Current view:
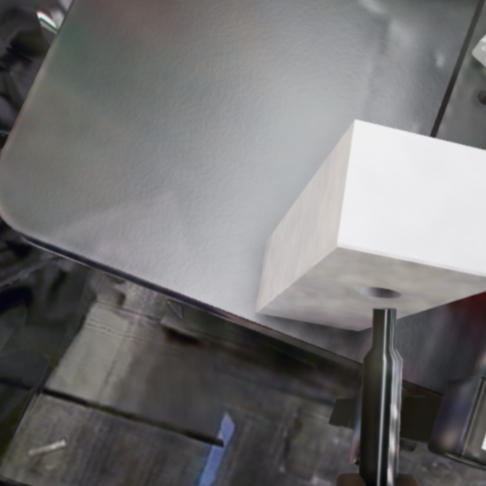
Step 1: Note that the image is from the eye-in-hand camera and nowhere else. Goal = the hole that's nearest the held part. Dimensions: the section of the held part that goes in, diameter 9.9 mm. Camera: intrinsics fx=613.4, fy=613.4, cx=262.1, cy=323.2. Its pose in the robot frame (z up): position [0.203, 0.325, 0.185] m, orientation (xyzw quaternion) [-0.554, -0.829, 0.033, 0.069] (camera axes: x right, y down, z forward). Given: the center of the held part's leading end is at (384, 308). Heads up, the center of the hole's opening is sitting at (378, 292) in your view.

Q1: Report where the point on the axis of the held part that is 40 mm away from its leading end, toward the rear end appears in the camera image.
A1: (378, 460)

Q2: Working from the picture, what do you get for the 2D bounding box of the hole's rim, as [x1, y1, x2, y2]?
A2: [356, 287, 401, 298]

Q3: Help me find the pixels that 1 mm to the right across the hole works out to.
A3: 3.9

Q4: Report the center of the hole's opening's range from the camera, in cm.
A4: 16.1 cm

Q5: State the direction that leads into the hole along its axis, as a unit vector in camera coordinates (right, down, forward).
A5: [0.15, -0.98, 0.14]

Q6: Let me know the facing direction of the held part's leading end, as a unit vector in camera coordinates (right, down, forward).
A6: [0.02, -0.99, -0.10]

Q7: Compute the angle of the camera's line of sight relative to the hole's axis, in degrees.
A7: 78 degrees

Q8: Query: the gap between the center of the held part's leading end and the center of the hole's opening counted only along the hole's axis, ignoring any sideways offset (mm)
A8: 4.0 mm

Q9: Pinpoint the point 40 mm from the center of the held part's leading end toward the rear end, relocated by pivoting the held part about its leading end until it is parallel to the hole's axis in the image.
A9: (364, 466)

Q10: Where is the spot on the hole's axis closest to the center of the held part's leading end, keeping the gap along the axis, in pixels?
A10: (376, 307)

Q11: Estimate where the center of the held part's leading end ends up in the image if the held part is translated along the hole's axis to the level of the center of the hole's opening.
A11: (386, 293)

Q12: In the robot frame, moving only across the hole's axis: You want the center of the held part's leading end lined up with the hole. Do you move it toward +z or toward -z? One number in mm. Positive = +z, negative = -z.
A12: -0.9

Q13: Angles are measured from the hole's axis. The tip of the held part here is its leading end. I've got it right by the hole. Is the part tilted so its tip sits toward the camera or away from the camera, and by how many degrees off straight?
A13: Tip toward the camera, 15°

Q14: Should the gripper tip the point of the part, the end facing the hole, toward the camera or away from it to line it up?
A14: Away from it

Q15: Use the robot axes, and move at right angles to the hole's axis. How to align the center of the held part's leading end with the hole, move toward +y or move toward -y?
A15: -y

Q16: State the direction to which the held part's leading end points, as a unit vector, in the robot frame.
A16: [-0.90, -0.37, 0.23]

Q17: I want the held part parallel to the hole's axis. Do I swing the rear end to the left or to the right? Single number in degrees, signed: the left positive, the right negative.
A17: 5

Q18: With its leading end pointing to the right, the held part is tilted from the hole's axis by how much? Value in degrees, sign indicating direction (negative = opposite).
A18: -5

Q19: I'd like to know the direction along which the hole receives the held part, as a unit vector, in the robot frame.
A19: [-0.97, -0.23, 0.00]
